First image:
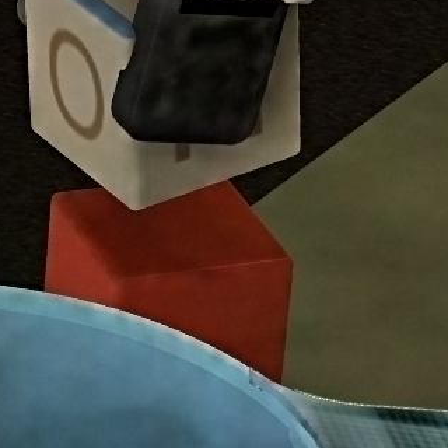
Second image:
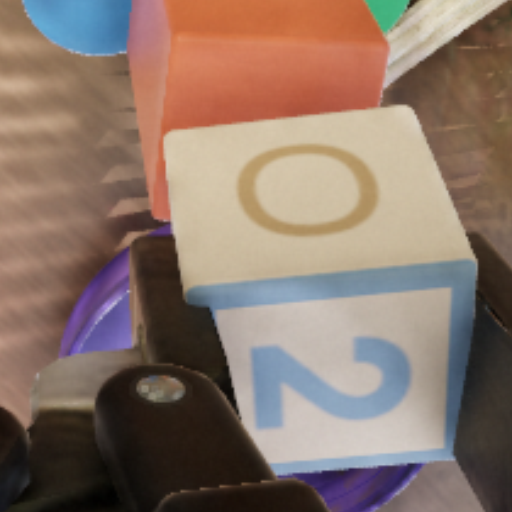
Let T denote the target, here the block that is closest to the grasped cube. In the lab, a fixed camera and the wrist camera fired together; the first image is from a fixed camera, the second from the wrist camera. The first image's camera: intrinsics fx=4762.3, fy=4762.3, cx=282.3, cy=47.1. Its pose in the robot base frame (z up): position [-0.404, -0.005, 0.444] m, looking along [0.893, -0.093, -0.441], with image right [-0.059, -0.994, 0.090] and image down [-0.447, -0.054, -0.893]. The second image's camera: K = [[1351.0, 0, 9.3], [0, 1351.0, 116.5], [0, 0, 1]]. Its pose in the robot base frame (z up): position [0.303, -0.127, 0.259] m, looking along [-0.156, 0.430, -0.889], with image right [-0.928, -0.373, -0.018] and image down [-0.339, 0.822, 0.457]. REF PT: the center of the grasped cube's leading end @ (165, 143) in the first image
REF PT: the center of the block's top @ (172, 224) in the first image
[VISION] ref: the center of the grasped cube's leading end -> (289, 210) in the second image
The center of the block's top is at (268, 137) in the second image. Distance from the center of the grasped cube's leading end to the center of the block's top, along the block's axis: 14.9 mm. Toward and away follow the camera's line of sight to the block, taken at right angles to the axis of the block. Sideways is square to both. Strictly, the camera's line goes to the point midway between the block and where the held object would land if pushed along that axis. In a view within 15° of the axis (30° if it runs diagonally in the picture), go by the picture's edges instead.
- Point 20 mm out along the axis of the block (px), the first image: (182, 109)
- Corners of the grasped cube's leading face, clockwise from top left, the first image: (28, 130), (195, 74), (304, 156), (133, 215)
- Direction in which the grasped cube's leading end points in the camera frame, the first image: [0.01, 0.87, 0.49]
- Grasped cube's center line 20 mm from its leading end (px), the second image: (316, 316)
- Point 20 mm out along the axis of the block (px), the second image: (292, 212)
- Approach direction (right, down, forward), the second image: [0.02, -0.46, 0.89]
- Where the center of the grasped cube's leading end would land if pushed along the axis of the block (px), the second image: (271, 155)
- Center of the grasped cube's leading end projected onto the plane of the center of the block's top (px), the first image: (157, 229)
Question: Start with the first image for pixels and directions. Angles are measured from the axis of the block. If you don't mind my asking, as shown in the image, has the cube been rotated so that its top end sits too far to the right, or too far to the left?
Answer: Its top end sits 6° too far to the left.
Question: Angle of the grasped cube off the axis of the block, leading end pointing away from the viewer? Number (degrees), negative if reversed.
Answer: 3
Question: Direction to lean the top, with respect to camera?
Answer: Away from the camera.
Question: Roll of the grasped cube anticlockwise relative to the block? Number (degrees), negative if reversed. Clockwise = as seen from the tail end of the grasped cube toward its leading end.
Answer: 11
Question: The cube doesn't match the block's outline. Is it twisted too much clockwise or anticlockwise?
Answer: anticlockwise
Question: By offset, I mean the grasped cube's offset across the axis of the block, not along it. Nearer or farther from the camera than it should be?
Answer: nearer
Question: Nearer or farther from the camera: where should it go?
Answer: farther
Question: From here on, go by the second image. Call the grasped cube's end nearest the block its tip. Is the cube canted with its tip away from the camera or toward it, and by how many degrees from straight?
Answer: Tip toward the camera, 6°
